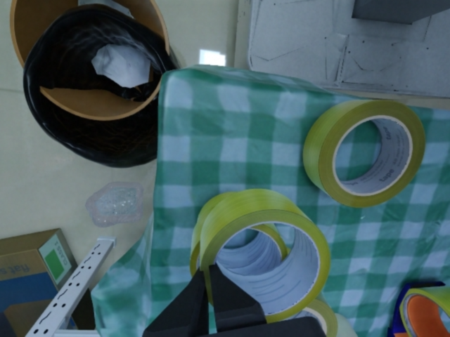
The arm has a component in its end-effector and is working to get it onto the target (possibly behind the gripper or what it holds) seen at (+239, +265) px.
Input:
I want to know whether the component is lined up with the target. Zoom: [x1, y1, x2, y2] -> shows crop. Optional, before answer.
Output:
[90, 70, 350, 330]
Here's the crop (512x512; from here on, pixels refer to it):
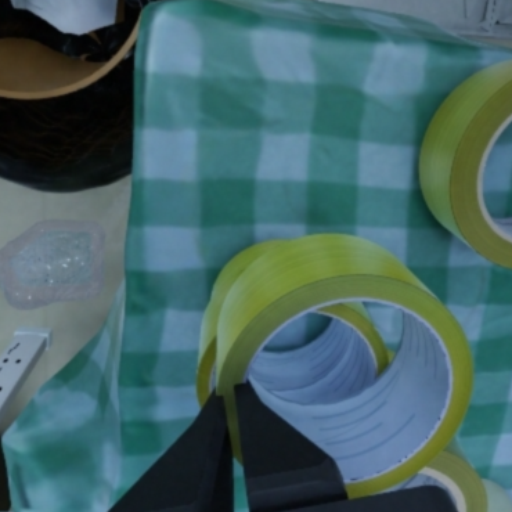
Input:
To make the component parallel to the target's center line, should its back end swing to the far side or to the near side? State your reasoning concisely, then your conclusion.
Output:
If it were straight, the component would be seen about 37° from end-on
It's seen about 34° from end-on
Its back end leans 37 - 34 = 3° to the near side, so its leading end points to the far side
Answer: Far side
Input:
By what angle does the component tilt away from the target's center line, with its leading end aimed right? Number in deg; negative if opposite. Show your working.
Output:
Leading end at [322, 331]
30 mm back along its center line: [340, 375]
If it were straight, that would be at [339, 379]
The difference has a component of 1.9 px right
At about 2.67 px/mm, that's 1.9 / 2.67 = 0.7 mm
Its back end leans asin(0.7 / 30) = 1° that way, so its leading end points left
Answer: -1
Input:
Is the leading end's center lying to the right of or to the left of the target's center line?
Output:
Right
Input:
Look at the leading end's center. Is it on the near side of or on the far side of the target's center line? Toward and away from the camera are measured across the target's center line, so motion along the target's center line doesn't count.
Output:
Near side
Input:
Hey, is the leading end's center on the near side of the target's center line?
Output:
Yes
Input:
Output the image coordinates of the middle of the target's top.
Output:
[294, 383]
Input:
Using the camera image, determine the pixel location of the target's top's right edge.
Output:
[389, 357]
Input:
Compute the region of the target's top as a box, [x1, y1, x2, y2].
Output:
[196, 297, 390, 459]
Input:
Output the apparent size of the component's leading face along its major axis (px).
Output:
209 px
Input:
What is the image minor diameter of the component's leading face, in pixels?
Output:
182 px
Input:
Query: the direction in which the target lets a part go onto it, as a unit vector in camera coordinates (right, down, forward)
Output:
[-0.09, -0.30, 0.95]
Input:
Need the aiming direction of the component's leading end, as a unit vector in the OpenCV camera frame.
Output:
[-0.10, -0.25, 0.96]
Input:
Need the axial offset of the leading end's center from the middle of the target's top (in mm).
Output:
2.5 mm
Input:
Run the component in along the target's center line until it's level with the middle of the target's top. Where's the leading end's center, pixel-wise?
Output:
[321, 328]
